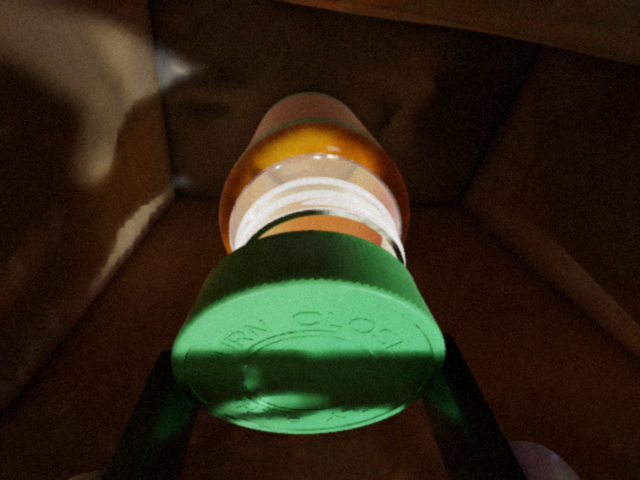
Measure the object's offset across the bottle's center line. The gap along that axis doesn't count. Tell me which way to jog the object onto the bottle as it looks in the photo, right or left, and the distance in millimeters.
Right, 4.1 millimeters
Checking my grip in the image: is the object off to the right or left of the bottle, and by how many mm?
Left, 4.1 mm
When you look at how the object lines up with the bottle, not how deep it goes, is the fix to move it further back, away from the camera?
No
